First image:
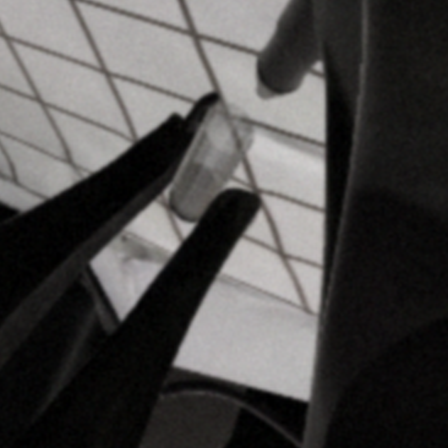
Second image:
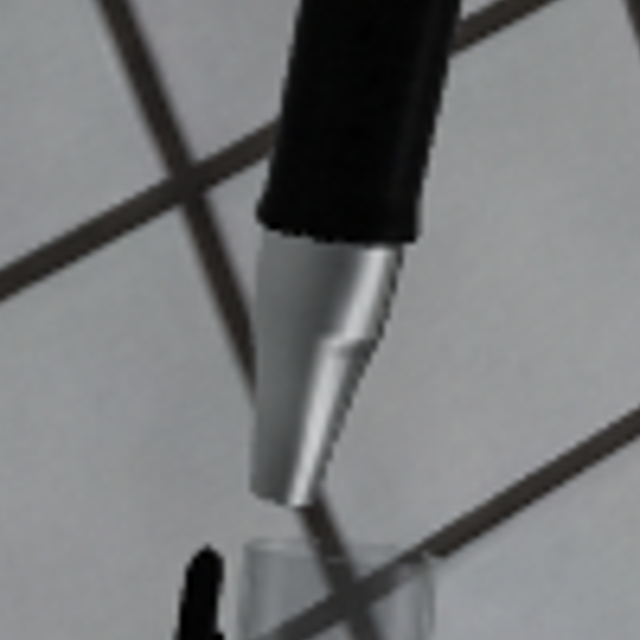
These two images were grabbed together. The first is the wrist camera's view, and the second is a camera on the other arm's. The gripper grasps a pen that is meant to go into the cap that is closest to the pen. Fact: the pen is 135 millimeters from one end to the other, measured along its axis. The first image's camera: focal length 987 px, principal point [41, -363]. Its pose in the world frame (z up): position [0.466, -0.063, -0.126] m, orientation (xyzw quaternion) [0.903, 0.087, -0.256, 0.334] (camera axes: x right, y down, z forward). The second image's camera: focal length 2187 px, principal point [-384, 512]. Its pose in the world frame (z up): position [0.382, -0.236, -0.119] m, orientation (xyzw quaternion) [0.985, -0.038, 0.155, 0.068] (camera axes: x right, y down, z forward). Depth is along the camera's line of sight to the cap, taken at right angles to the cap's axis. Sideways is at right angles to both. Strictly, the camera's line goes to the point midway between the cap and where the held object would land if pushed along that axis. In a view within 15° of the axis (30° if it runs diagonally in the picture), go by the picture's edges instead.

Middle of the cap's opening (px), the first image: [229, 128]
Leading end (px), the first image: [264, 90]
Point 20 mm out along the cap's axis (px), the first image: [252, 85]
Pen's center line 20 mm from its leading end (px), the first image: [284, 62]
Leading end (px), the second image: [281, 501]
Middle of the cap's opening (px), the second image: [340, 550]
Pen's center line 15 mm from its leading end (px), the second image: [333, 237]
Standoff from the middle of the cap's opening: 1 mm
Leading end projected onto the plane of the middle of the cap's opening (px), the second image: [279, 525]
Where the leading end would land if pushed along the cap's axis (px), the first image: [263, 93]
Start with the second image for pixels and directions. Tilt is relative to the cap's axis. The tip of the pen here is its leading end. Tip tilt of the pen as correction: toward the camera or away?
As correction, the tip should be tilted 7° toward the camera.
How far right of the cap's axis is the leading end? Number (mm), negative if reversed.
-3
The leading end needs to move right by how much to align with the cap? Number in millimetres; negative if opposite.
+3
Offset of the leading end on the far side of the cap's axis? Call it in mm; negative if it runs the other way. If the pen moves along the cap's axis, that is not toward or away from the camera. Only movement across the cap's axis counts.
+10
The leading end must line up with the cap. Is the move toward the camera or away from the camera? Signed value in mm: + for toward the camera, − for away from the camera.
+10
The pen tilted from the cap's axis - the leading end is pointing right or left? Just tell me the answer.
Left
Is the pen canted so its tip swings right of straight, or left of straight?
Left
